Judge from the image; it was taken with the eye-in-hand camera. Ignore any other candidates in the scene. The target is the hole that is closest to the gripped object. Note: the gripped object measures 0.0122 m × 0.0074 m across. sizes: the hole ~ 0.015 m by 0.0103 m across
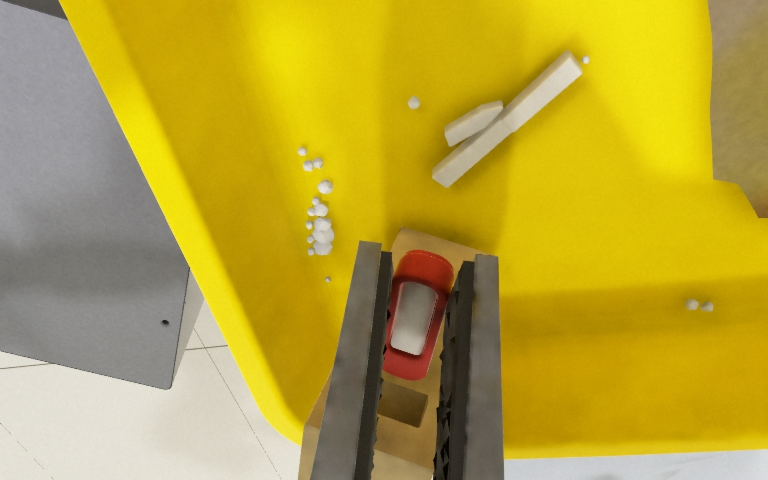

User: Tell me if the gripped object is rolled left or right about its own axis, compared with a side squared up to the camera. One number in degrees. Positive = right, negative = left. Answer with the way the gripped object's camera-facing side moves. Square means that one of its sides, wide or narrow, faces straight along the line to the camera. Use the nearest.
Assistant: -4
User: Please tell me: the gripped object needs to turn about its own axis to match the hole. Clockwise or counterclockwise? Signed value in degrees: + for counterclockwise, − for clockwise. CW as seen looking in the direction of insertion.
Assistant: -2
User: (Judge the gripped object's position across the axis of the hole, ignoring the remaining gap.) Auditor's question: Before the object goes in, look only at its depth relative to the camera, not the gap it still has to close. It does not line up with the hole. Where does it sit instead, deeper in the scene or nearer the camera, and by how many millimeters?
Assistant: Deeper in the scene, 1.8 mm
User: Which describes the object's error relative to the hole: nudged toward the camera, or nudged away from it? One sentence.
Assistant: It's nudged away from the camera.
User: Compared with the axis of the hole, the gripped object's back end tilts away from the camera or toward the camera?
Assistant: Toward
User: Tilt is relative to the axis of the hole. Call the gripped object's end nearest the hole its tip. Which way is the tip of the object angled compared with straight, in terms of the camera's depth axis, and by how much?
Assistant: Away from the camera, 9°
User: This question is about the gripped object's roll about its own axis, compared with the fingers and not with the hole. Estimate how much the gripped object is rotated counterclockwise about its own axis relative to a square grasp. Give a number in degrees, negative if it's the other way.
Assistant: -12
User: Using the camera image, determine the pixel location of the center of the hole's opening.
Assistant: (396, 401)
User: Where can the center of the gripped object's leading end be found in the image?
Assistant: (402, 365)
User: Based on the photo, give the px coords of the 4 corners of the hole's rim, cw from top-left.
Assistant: (373, 376), (430, 396), (419, 428), (360, 407)
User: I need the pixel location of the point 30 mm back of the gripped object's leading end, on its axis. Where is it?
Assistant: (420, 290)
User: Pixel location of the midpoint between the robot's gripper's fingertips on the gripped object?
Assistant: (421, 279)
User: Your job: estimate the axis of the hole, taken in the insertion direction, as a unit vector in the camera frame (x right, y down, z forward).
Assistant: [-0.14, 0.75, 0.65]
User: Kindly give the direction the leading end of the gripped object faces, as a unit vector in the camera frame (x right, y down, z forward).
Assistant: [-0.10, 0.64, 0.76]
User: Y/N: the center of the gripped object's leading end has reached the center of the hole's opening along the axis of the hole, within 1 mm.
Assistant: No
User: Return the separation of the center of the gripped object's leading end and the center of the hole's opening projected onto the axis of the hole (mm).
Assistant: 11.8 mm
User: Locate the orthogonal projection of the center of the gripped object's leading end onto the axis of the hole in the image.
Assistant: (403, 371)
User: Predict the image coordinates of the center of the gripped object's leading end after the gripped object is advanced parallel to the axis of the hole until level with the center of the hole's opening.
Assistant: (395, 395)
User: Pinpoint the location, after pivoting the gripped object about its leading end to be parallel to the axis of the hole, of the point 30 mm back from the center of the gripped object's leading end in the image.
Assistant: (425, 274)
